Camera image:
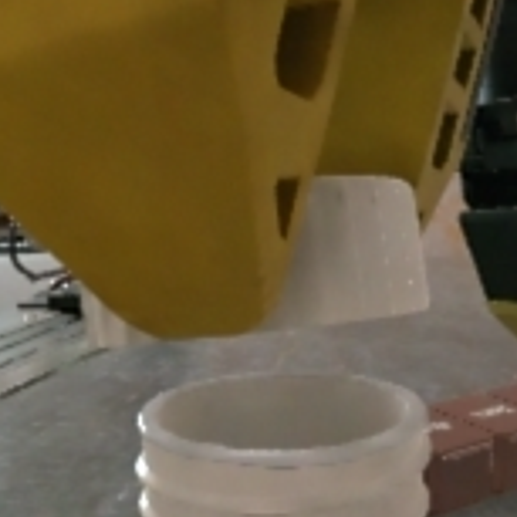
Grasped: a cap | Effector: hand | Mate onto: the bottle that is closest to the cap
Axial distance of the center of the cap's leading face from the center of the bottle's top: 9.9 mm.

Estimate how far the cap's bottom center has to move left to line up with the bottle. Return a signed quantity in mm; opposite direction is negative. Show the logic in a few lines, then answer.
Bottom at (258, 324), bottle at (281, 406)
Gap along the axis ≈ 9.9 mm
Pushed straight on, it lands at (262, 402)
Its miss has a component of 19.1 px left
Scale that way ≈ 8.04 px/mm
Offset = 19.1 / 8.04 = 2.4 mm
Final answer: -2.4
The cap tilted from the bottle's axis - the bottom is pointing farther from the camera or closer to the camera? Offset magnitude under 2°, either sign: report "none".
closer
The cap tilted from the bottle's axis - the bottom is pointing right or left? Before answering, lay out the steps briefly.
Bottom at (258, 324)
10 mm back along its center line: (247, 242)
If it were straight, that would be at (252, 242)
The difference has a component of 5.6 px left
At about 8.3 px/mm, that's 5.6 / 8.3 = 0.7 mm
Its top leans asin(0.7 / 10) = 4° that way, so its bottom points right
Final answer: right
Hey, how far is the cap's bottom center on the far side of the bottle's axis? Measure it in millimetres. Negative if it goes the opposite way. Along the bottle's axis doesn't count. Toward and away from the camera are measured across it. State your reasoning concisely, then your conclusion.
Bottom at (258, 324), bottle at (281, 406)
Gap along the axis ≈ 9.9 mm
Pushed straight on, it lands at (262, 402)
Its miss has a component of 4.1 px farther from the camera
Scale that way ≈ 2.36 px/mm
Offset = 4.1 / 2.36 = 1.7 mm
Final answer: +1.7
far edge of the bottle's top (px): (278, 369)
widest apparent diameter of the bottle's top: 291 px
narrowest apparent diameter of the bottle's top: 88 px
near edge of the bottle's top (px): (285, 458)
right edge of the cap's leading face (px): (426, 307)
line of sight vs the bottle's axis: 73°
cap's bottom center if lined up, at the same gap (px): (278, 326)
